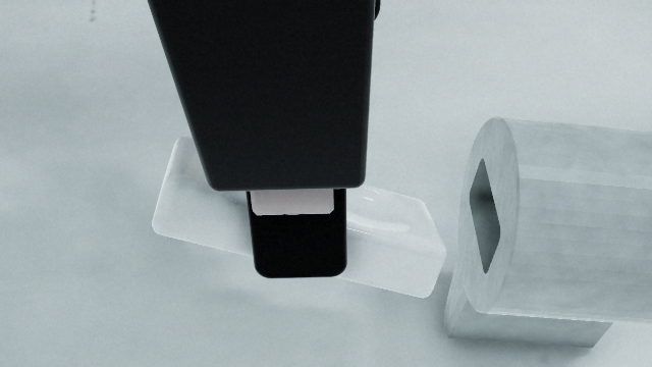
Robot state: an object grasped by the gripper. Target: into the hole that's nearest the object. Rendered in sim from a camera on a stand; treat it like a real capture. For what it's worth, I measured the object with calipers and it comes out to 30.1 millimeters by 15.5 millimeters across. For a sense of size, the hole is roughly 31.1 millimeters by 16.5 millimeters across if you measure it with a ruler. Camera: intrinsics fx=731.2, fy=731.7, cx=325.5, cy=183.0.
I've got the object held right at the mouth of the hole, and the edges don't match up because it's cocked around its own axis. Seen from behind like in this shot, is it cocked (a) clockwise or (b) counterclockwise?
b

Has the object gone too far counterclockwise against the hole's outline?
Yes

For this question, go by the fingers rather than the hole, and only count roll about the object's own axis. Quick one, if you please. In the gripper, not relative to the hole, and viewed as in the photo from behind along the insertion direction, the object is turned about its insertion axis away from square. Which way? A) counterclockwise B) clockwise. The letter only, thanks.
A

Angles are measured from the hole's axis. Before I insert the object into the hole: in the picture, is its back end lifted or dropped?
Lifted

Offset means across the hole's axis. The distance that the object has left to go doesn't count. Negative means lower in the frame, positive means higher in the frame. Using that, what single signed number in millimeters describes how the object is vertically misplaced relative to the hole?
-10.4 mm

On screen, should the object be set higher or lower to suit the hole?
higher

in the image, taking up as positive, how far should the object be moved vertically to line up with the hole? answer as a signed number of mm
+10.4 mm

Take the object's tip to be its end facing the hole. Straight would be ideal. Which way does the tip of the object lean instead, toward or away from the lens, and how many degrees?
Away from the lens, 9°

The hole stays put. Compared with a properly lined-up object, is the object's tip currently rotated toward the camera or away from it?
The tip is rotated 9° away from the camera.

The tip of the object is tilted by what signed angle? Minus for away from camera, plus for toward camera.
-9°
